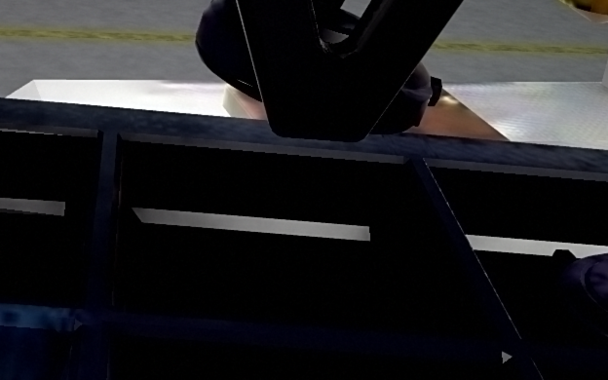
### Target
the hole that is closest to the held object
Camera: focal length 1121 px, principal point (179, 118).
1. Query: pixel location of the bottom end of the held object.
(303, 84)

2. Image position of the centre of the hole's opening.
(281, 220)

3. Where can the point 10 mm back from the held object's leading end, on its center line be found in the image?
(323, 29)

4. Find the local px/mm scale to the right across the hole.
5.6

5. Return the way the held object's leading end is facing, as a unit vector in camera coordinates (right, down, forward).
[-0.30, 0.89, 0.34]

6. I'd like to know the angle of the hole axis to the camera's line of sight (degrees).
63.7 degrees

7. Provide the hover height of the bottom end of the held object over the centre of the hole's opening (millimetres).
26 mm

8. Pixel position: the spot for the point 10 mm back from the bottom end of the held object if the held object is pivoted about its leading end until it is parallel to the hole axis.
(312, 27)

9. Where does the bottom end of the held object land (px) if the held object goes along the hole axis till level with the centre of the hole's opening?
(282, 221)

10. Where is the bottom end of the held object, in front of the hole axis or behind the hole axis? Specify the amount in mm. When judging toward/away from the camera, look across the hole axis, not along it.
0 mm

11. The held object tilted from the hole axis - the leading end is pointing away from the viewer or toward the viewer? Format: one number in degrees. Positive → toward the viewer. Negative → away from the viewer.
2.6

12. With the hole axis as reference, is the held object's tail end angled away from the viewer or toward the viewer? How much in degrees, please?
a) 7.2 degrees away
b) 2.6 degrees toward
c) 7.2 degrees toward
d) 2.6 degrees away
d

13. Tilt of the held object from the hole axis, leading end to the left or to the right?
Left

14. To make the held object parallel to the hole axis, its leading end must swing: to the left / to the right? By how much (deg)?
Right, 11.2 degrees

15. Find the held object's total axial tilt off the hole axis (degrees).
11.5 degrees
